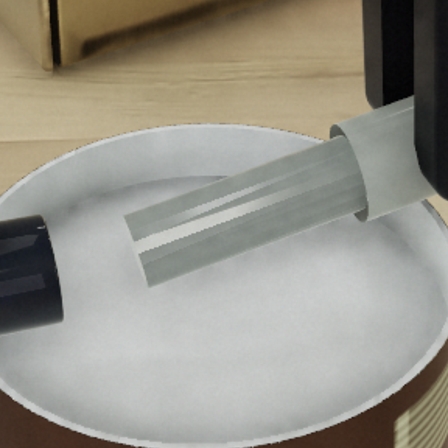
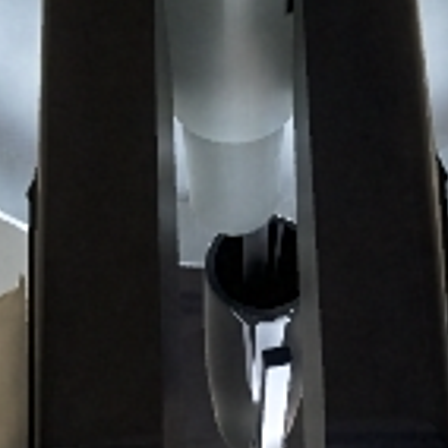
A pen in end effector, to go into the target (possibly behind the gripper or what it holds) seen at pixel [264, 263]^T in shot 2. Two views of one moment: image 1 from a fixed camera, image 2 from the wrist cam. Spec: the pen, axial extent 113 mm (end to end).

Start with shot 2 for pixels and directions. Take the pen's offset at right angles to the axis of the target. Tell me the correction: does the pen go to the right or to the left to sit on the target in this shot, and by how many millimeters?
To the right, 3.3 millimeters

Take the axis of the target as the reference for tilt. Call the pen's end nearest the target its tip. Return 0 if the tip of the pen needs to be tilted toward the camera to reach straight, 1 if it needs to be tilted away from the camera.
0

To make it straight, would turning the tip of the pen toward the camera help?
Yes

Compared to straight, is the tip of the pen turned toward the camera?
No

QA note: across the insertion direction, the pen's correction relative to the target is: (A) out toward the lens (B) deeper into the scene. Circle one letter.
A
